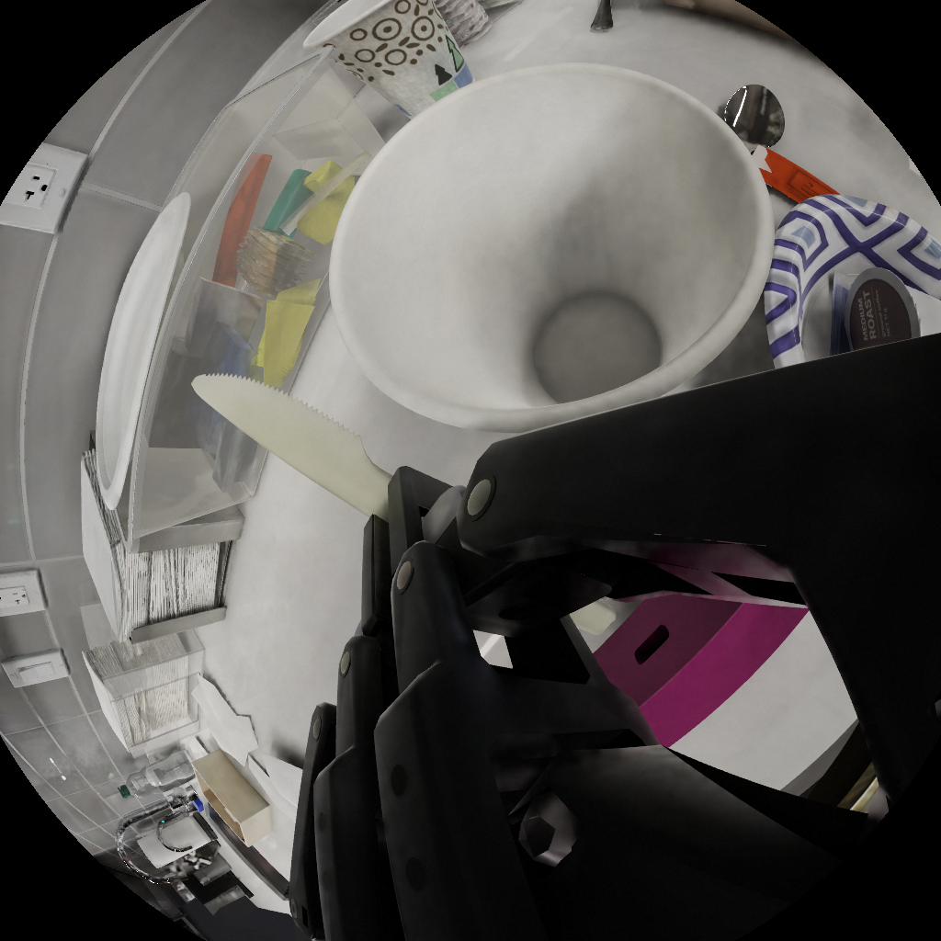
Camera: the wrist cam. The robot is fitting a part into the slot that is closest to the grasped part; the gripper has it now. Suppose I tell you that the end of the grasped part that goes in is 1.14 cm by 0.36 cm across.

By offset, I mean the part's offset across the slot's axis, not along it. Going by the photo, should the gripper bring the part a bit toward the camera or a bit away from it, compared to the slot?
A bit toward the camera, 4.1 mm.
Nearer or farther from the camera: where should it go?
nearer
